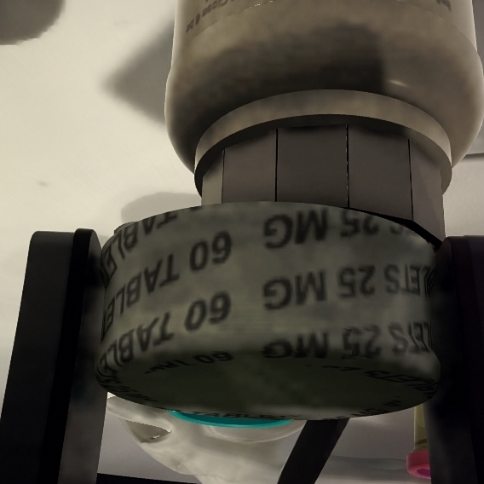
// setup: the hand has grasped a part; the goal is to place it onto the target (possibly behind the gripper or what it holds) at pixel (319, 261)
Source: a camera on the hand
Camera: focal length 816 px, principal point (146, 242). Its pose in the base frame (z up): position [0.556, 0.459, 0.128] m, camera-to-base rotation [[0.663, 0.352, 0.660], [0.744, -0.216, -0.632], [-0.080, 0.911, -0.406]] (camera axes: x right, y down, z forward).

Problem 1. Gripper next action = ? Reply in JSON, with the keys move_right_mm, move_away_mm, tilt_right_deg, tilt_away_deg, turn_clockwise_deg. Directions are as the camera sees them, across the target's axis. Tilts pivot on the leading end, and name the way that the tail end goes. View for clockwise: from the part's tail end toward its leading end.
{"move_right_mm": 7.2, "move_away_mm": 15.3, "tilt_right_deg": -1, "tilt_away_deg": -3, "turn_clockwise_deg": 0}

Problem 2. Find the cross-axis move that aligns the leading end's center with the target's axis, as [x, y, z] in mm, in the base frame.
[16.7, -2.1, 0.0]

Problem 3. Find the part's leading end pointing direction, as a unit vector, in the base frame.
[-0.05, 0.02, -1.00]

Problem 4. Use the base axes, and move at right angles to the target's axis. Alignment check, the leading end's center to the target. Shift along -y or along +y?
-y

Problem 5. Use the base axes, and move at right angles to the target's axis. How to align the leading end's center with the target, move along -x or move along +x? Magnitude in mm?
+x, 16.7 mm

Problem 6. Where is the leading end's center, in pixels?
(263, 269)

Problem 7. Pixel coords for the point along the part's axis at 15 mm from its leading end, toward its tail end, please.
(262, 392)

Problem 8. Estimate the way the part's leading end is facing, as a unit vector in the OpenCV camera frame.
[0.06, -0.93, 0.36]

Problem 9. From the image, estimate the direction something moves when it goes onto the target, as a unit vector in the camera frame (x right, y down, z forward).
[0.08, -0.91, 0.41]

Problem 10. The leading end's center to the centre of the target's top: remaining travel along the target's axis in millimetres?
7.7 mm

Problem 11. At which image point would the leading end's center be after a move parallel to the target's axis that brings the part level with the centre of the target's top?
(264, 212)

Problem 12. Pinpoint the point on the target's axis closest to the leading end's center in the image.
(319, 312)
